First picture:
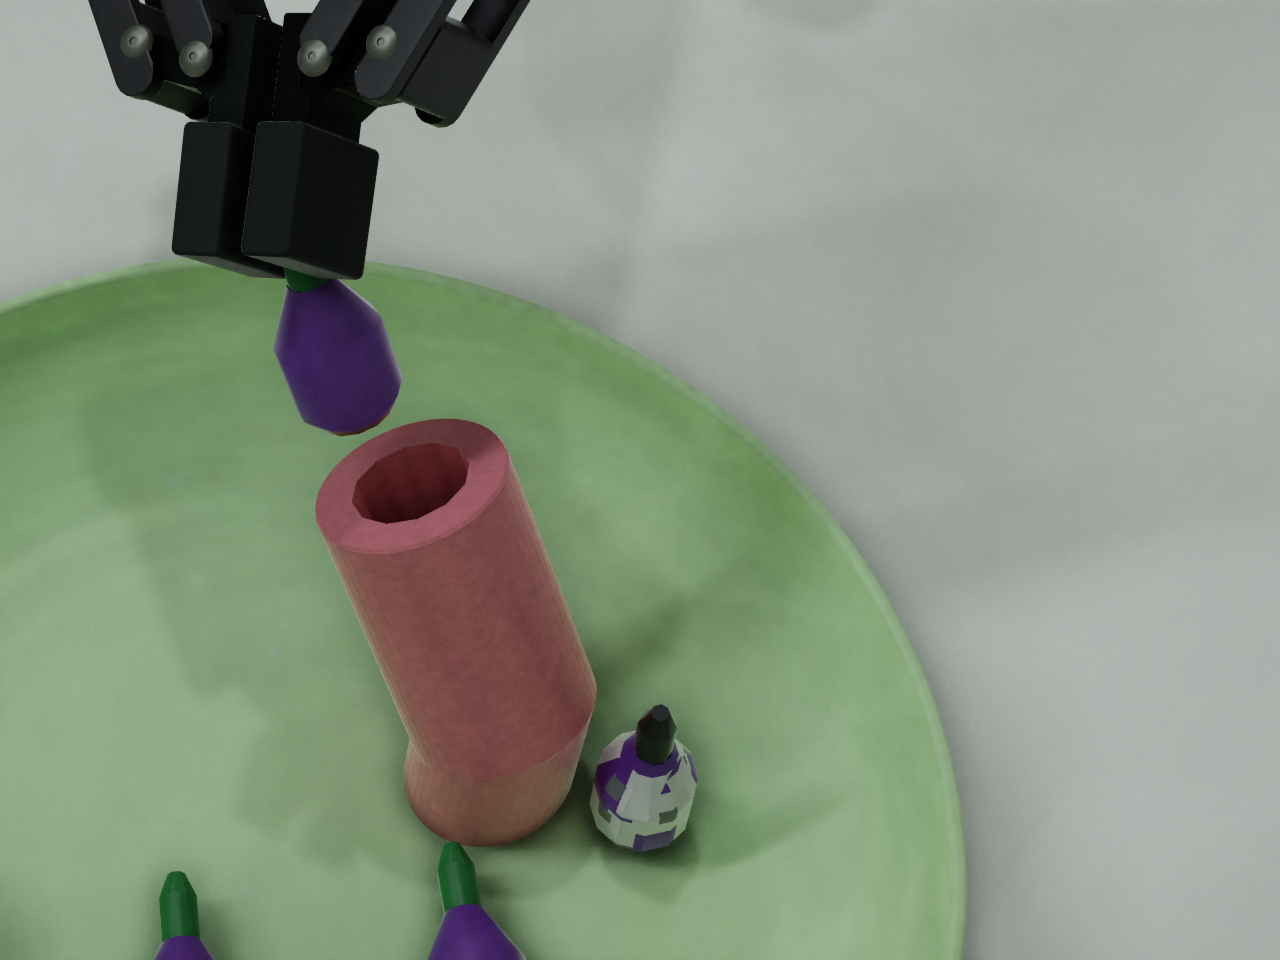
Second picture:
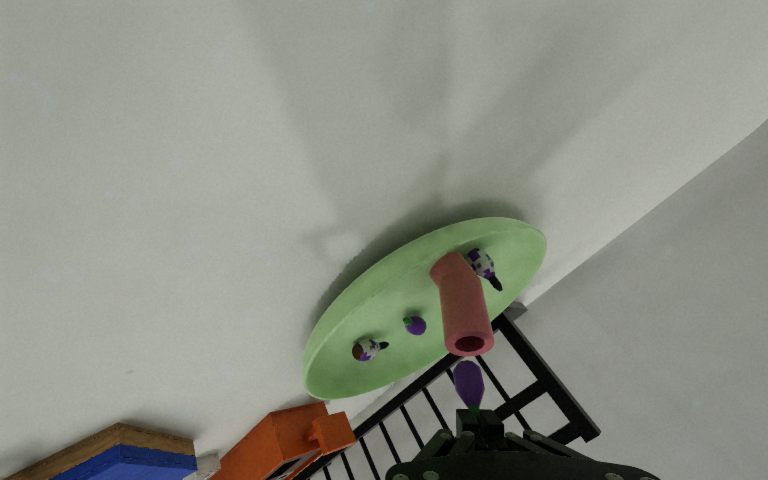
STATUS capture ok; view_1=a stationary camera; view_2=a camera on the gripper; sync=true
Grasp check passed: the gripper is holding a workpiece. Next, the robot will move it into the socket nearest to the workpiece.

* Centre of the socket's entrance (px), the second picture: (469, 344)
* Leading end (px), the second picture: (465, 365)
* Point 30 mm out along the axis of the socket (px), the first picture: (342, 315)
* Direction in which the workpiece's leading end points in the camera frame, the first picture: [0.24, 0.77, 0.59]
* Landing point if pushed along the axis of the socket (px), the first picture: (385, 483)
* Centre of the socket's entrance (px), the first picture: (410, 482)
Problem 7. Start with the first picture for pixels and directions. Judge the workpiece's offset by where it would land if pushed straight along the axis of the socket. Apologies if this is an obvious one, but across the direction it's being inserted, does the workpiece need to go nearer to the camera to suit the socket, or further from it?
nearer
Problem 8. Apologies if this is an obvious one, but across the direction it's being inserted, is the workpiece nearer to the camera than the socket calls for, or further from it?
further
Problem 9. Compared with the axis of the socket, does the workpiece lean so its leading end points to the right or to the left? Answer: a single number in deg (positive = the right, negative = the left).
-2
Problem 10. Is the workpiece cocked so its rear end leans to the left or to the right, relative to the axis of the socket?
Right
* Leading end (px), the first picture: (356, 412)
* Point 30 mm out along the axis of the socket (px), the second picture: (478, 395)
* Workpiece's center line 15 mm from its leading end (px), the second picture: (470, 391)
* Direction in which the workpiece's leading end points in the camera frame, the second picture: [0.01, -0.65, 0.76]
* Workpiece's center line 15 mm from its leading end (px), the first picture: (324, 326)
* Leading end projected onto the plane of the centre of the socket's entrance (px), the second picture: (462, 344)
